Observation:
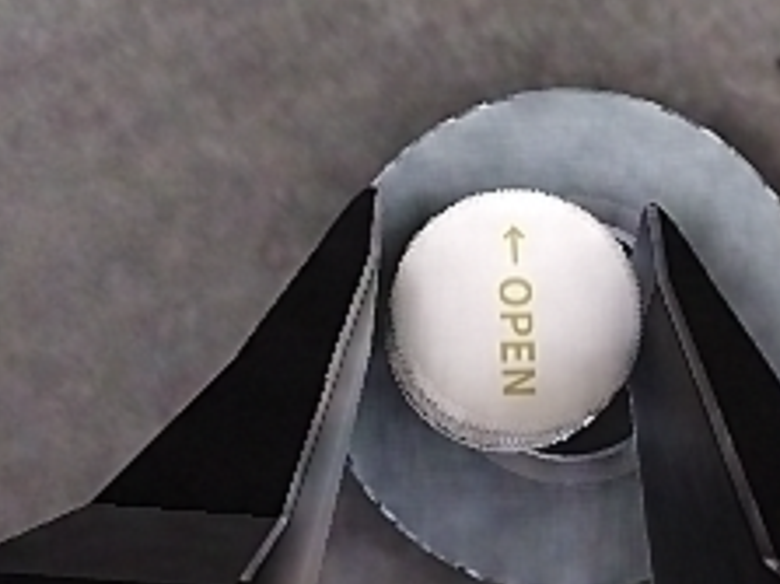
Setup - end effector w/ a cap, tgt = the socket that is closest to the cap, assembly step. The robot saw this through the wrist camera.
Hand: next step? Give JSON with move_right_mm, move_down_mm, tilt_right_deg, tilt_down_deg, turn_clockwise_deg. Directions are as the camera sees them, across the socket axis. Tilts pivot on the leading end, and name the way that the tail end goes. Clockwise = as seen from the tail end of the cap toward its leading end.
{"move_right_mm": 8.8, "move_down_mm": 0.4, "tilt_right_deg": -5, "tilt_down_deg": 10, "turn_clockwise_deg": 0}
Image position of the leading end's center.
(505, 334)
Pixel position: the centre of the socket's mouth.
(570, 339)
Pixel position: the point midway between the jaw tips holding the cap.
(517, 218)
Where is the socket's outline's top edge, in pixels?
(570, 218)
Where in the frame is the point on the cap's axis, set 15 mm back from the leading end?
(519, 309)
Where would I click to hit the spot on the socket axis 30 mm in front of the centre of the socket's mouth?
(589, 332)
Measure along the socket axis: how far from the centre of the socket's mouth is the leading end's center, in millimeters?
Can't tell exactly from nearly end-on: about 1 to 19 mm. A side view would settle it.
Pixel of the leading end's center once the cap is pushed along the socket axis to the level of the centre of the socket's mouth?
(504, 336)
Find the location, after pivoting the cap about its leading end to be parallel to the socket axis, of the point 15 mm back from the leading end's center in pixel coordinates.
(507, 331)
